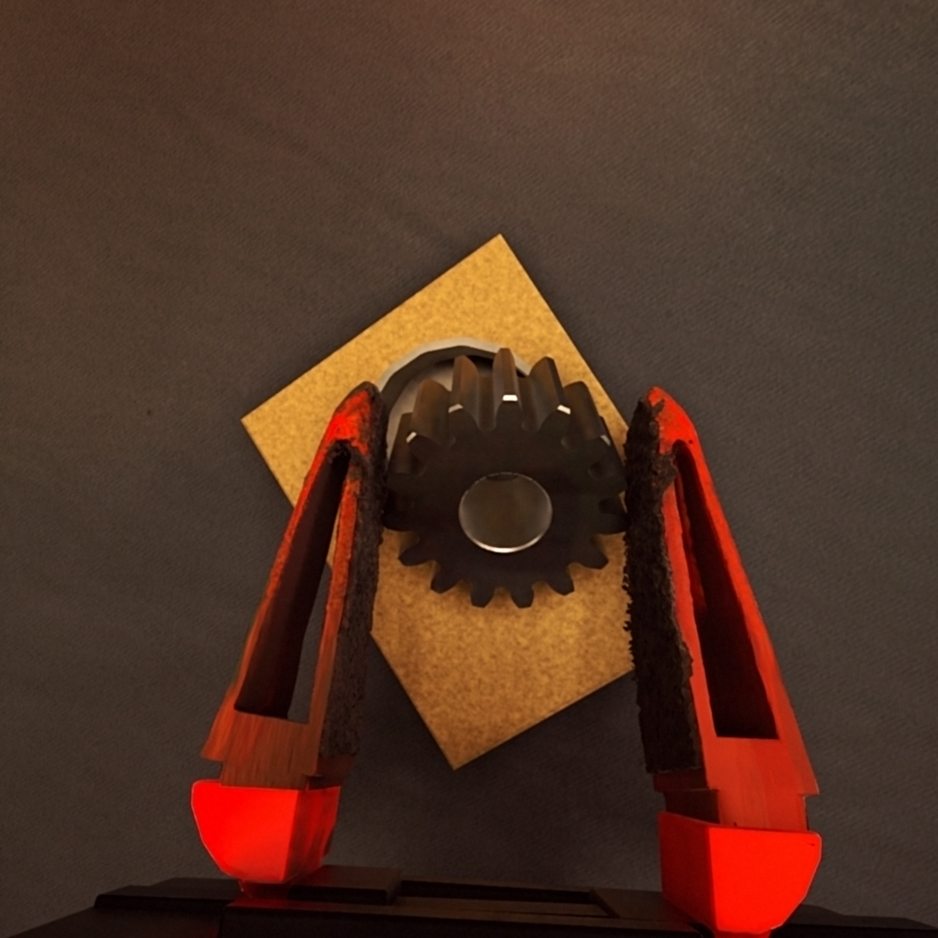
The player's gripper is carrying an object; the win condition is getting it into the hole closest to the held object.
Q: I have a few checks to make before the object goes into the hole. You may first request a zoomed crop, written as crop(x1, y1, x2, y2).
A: crop(260, 190, 800, 730)
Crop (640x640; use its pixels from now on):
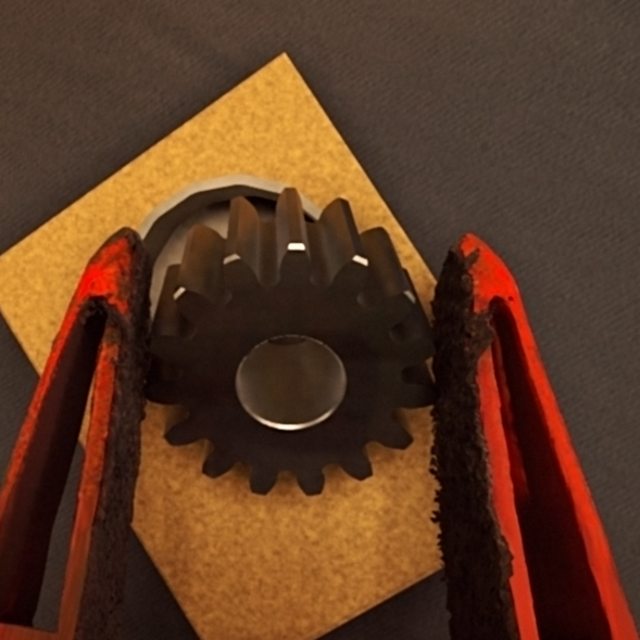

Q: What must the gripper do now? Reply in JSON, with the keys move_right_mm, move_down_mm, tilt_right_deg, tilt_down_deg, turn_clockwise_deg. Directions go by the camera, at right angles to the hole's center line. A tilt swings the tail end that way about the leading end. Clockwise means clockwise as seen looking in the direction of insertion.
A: {"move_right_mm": -11.7, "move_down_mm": -1.6, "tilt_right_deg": -8, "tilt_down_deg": -27, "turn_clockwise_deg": 0}

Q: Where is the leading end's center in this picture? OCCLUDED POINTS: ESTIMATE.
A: [285, 306]

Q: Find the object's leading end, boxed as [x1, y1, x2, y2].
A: [163, 186, 408, 407]

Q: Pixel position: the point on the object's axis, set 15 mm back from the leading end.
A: [288, 348]

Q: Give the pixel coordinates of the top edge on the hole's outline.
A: [233, 184]

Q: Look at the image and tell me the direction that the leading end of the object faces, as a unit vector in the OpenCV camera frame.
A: [0.02, -0.47, 0.88]

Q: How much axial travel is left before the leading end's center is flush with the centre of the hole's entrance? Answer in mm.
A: Unclear from nearly end-on: roughly 0 to 15 mm. A side view would help.

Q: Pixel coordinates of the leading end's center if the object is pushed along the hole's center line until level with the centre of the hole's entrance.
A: [294, 306]
